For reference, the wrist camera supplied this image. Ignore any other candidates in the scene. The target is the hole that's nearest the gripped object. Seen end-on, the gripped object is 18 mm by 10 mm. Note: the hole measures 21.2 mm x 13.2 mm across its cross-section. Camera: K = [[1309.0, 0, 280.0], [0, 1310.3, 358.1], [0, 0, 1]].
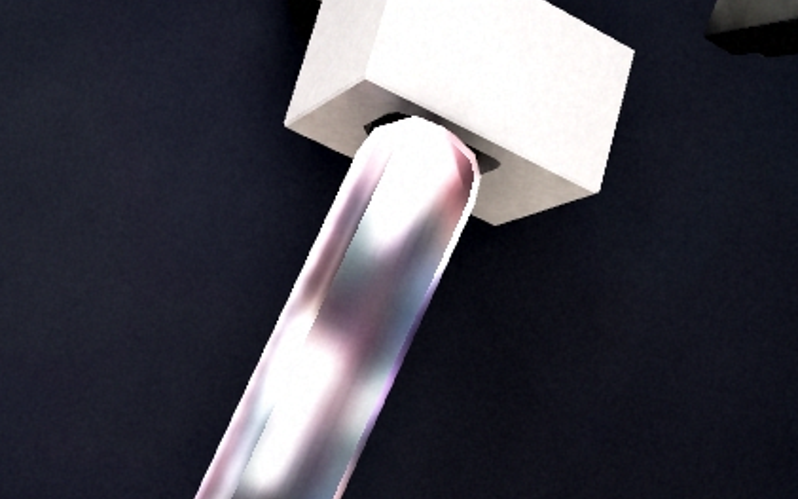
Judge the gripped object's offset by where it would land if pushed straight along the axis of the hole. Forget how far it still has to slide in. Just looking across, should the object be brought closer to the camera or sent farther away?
farther away

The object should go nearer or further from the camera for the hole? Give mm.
Further, 13.4 mm.

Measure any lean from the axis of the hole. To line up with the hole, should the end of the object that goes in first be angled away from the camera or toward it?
away

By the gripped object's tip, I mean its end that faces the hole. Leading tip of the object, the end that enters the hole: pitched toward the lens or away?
Toward the lens

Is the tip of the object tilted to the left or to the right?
The tip is tilted to the right.

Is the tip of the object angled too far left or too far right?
Too far right
